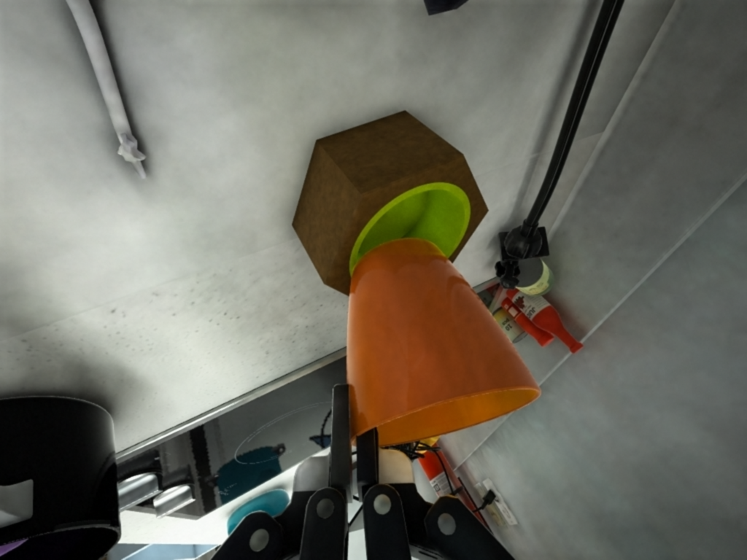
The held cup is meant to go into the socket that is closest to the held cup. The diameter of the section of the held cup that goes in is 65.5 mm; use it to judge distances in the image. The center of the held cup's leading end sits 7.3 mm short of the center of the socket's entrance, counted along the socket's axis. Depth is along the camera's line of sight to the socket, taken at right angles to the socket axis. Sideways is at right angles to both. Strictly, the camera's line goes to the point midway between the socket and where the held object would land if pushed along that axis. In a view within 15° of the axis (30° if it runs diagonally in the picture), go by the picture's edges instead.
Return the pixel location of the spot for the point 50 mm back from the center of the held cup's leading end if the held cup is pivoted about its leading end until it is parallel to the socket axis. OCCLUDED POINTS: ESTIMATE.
(451,340)
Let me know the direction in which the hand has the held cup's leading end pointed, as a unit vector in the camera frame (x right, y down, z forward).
[-0.21, -0.81, 0.55]
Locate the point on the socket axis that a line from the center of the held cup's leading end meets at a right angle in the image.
(419,253)
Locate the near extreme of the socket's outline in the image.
(387,210)
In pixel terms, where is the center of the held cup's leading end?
(396,267)
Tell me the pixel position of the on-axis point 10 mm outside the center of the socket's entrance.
(422,257)
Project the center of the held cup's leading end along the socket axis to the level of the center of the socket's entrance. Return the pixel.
(389,258)
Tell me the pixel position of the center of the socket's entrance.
(412,245)
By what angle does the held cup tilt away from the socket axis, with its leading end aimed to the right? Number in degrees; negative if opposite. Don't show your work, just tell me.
16
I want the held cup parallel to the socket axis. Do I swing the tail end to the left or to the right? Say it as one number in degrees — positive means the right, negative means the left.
16
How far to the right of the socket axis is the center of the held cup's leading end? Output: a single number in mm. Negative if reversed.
-14
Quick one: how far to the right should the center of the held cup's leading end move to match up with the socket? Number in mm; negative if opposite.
14
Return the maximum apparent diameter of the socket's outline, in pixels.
128 px
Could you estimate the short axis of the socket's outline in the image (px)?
73 px
